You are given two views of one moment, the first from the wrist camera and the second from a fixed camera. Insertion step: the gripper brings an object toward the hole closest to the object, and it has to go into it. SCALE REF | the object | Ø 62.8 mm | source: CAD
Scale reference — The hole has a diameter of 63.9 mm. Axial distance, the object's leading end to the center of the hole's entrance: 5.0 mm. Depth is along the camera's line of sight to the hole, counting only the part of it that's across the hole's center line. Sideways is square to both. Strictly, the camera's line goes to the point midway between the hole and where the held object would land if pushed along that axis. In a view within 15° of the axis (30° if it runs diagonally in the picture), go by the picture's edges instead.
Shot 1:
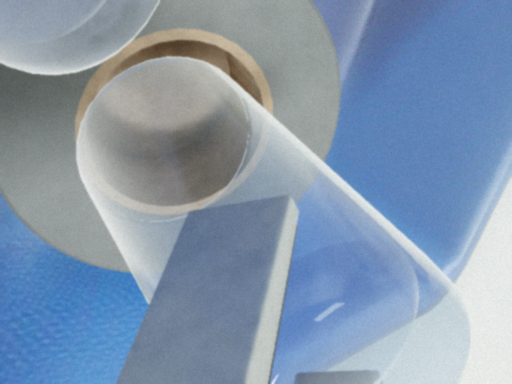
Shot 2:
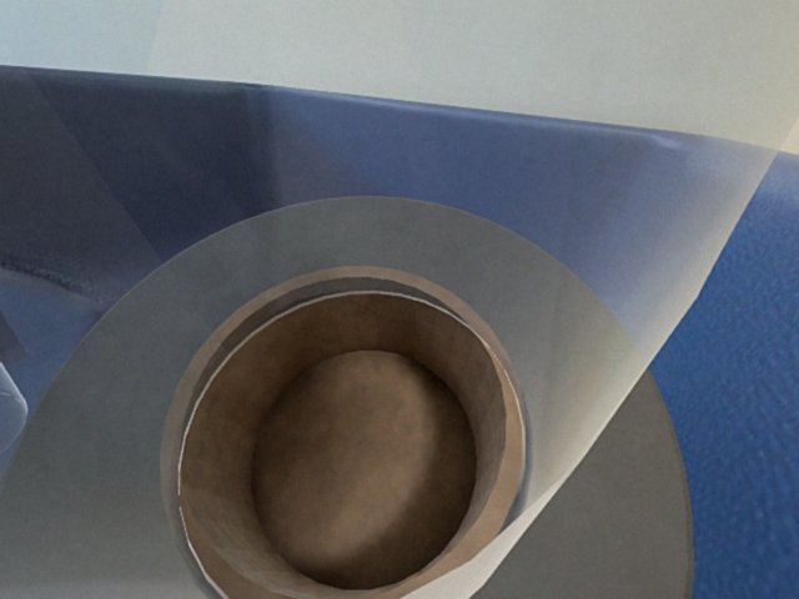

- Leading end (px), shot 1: (168, 144)
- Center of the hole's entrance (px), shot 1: (179, 129)
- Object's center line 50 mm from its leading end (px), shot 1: (222, 213)
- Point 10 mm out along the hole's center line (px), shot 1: (186, 141)
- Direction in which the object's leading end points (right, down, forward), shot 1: [-0.42, -0.45, 0.79]
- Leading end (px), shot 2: (353, 419)
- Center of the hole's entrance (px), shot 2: (345, 399)
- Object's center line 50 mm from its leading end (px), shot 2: (262, 173)
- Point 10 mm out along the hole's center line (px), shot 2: (338, 379)
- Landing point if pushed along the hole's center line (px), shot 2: (356, 427)
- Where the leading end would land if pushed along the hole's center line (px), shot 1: (165, 138)
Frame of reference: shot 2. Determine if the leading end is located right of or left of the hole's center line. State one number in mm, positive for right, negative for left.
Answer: 0.1
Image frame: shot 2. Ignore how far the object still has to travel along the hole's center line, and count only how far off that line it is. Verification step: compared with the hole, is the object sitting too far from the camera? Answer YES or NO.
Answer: NO
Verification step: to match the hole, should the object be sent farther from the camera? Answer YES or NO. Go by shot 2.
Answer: YES
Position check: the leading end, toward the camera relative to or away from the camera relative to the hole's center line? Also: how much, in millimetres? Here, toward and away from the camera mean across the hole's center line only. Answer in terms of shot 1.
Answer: Away, 0.4 mm
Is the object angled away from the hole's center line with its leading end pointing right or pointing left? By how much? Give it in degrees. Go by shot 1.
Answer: Left, 5°
